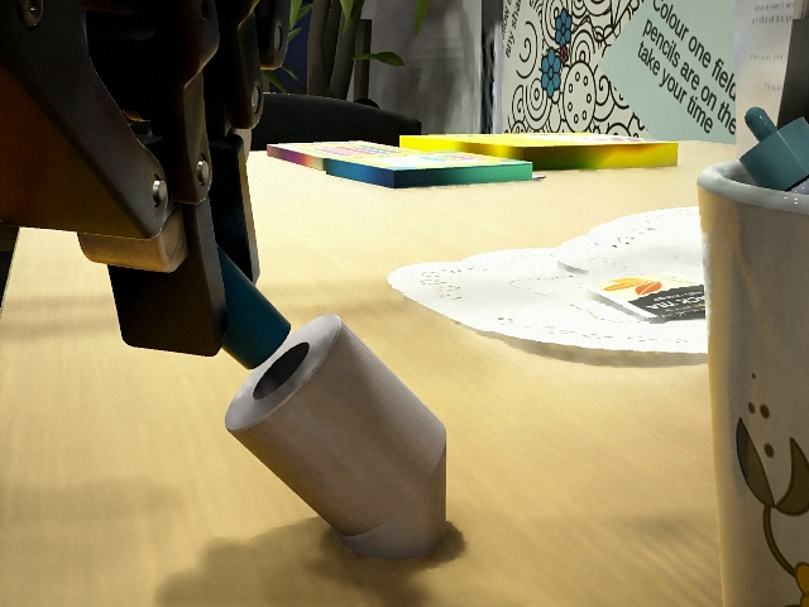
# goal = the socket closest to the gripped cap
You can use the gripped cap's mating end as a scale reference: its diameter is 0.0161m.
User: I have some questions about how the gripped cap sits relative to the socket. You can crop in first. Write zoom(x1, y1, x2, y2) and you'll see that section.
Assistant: zoom(180, 270, 360, 450)
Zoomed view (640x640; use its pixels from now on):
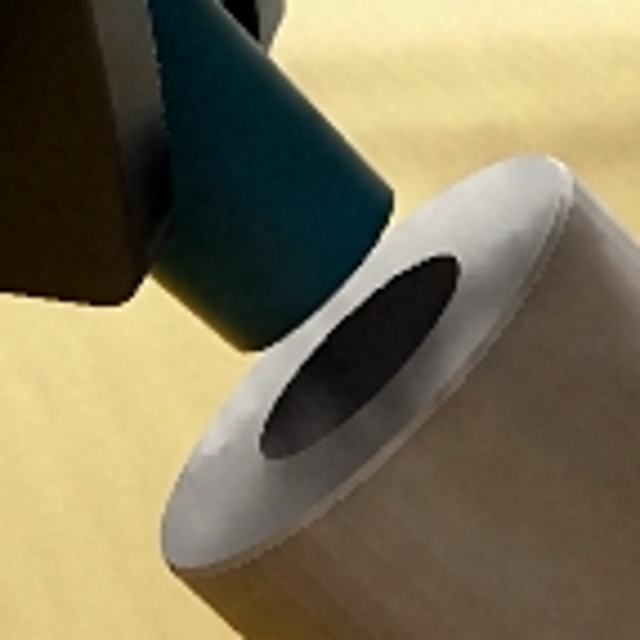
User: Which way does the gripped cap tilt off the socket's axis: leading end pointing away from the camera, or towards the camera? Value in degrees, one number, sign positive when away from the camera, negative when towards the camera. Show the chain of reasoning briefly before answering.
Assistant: If it were straight, the gripped cap would be seen about 75° from end-on
It's seen about 76° from end-on
Its tail end leans 76 - 75 = 1° away from the camera, so its leading end points towards the camera
=> -1
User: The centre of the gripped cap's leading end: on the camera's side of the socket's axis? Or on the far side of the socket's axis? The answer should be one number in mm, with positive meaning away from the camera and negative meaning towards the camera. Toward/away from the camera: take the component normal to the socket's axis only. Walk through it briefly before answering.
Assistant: Leading end at x=319, y=273, socket at x=358, y=355
Gap along the axis ≈ 5.7 mm
Pushed straight in, it lands at x=382, y=335
Its miss has a component of 3.1 px towards the camera
Scale that way ≈ 4.5 px/mm
Offset = 3.1 / 4.5 = 0.7 mm
=> -0.7
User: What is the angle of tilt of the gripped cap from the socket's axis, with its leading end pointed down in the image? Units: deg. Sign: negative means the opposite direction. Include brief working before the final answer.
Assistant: Leading end at x=319, y=273
10 mm back along its center line: x=203, y=164
If it were straight, that would be at x=206, y=162
The difference has a component of 2.3 px down in the image
At about 16.51 px/mm, that's 2.3 / 16.51 = 0.1 mm
Its tail end leans asin(0.1 / 10) = 1° that way, so its leading end points up in the image
=> -1
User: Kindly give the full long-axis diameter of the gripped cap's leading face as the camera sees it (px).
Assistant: 226 px
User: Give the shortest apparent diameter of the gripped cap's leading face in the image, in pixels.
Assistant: 54 px
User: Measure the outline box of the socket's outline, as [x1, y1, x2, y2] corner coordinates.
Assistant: [259, 254, 459, 459]
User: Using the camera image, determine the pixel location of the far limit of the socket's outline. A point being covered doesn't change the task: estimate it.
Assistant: x=332, y=329
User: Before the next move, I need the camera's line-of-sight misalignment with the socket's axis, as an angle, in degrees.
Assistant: 74°
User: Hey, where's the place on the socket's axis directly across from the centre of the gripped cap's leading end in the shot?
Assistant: x=295, y=293
